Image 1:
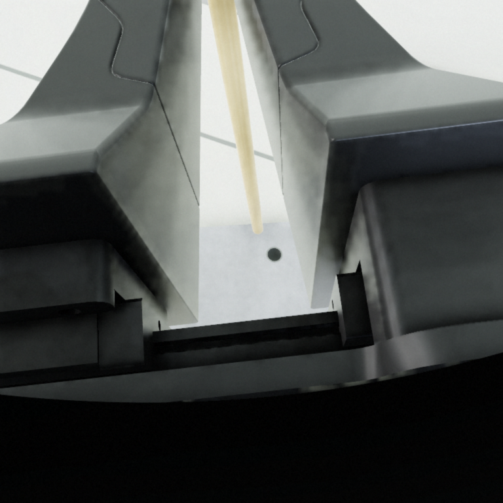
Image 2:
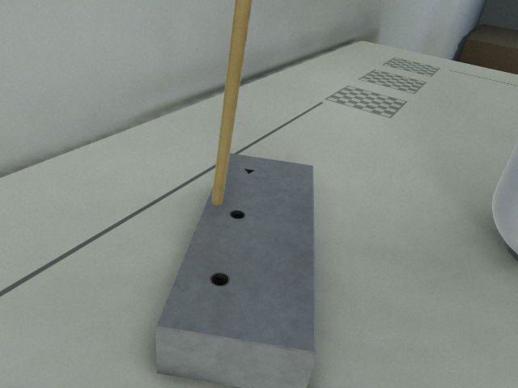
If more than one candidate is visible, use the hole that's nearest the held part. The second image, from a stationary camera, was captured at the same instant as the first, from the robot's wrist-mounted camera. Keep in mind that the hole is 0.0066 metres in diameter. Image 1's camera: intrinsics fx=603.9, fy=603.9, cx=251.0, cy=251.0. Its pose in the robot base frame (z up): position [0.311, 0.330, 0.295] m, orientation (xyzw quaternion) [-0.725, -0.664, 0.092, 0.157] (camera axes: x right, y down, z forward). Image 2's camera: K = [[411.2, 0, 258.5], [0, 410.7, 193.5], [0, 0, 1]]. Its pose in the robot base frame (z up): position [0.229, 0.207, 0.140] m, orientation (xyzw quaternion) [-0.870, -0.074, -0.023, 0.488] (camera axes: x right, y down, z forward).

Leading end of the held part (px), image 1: [257, 229]
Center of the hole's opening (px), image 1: [274, 254]
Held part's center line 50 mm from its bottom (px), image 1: [251, 189]
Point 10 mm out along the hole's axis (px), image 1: [276, 247]
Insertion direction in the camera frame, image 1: [-0.07, 0.35, 0.93]
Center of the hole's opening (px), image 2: [237, 214]
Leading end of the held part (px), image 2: [216, 202]
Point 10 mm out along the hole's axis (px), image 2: [239, 197]
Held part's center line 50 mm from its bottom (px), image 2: [229, 105]
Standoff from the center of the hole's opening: 10.4 mm
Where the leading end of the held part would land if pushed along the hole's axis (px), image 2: [215, 220]
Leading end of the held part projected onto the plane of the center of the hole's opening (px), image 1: [256, 237]

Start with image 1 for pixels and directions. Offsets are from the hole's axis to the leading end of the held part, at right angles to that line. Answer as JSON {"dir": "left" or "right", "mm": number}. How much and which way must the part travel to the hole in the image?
{"dir": "right", "mm": 10.6}

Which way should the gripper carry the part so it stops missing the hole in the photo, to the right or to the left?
It should carry it to the right.

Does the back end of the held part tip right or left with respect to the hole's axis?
Left

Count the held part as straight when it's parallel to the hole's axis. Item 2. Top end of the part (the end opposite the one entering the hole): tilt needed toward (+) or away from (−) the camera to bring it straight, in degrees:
-6.5°

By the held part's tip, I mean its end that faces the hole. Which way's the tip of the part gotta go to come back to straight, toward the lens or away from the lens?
Toward

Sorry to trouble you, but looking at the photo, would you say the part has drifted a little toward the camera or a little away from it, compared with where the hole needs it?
away

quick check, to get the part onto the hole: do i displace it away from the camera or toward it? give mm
toward the camera, 5.9 mm

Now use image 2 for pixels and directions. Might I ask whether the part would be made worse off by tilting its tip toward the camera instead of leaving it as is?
No

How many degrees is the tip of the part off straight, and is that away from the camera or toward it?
8.5°, away from the camera
